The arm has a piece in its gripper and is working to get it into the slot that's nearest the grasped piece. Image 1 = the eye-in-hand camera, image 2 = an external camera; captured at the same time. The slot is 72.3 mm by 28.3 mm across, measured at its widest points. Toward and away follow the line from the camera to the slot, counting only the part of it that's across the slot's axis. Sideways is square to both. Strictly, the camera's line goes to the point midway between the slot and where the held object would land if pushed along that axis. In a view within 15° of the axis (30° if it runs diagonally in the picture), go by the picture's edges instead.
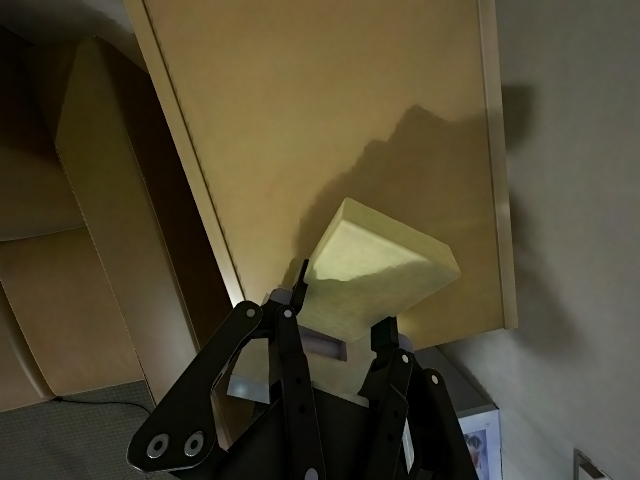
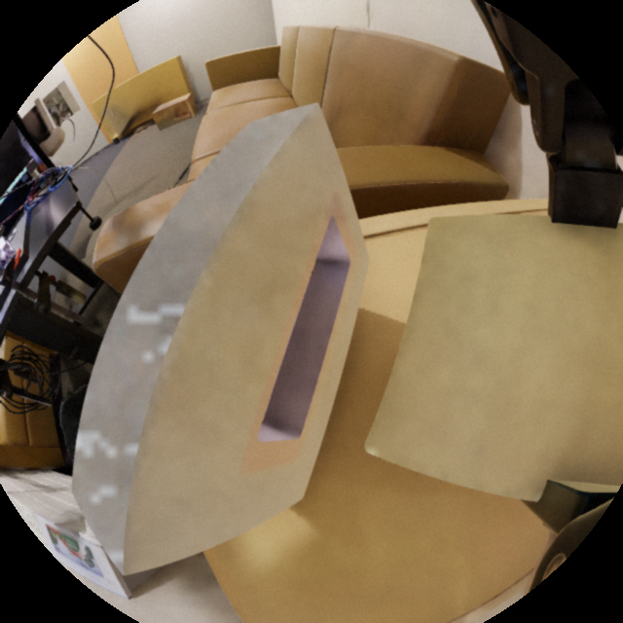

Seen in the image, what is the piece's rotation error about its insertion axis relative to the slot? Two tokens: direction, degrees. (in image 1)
clockwise 1.8

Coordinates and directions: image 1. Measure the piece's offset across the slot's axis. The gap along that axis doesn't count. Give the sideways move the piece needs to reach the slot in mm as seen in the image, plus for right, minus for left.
+2.4 mm

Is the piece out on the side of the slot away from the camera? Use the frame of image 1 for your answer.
No

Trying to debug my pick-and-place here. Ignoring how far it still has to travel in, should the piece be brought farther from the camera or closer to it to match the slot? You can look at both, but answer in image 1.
Farther

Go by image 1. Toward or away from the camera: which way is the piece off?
Toward the camera

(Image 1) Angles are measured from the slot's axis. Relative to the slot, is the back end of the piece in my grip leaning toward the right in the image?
Yes

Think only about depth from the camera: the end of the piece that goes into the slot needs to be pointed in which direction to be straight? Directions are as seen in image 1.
Toward the camera
